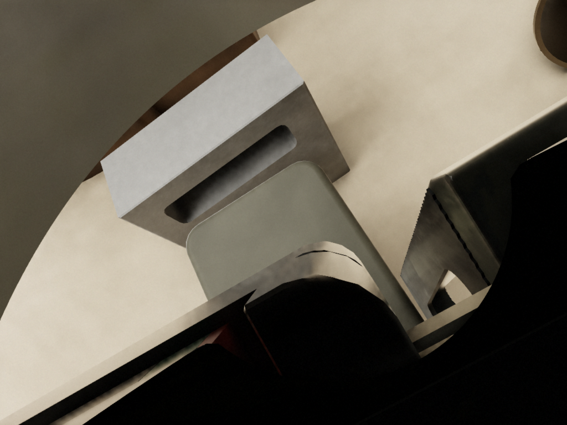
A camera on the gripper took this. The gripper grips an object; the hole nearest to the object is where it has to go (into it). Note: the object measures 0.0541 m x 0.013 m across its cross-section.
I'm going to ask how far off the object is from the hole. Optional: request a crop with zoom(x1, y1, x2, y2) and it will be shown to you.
zoom(110, 20, 360, 270)
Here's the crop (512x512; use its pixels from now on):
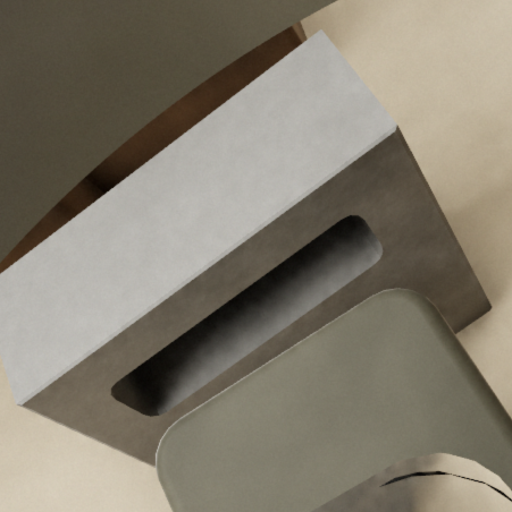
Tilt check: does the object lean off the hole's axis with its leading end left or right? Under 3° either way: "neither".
neither
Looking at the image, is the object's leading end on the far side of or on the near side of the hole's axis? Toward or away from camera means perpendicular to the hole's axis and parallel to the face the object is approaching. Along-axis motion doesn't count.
near side
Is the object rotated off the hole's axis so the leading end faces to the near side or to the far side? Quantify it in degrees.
near side, 5°
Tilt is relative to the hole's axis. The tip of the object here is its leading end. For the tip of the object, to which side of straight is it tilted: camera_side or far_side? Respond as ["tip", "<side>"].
["tip", "camera_side"]
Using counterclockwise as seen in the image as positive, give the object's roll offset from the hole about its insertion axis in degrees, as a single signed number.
-4
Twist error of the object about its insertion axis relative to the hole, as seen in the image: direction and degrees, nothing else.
clockwise 4°
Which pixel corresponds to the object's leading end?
[283, 366]
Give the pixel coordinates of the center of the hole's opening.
[248, 321]
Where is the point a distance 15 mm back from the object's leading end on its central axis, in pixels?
[322, 436]
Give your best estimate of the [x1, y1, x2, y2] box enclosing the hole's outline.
[110, 219, 381, 414]
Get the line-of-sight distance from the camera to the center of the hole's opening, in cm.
15.7 cm
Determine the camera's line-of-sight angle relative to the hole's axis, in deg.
53°
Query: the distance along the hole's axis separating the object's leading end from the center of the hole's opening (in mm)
17.4 mm
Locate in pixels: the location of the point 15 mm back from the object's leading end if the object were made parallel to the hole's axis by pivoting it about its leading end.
[320, 433]
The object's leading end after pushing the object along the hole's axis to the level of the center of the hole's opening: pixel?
[245, 296]
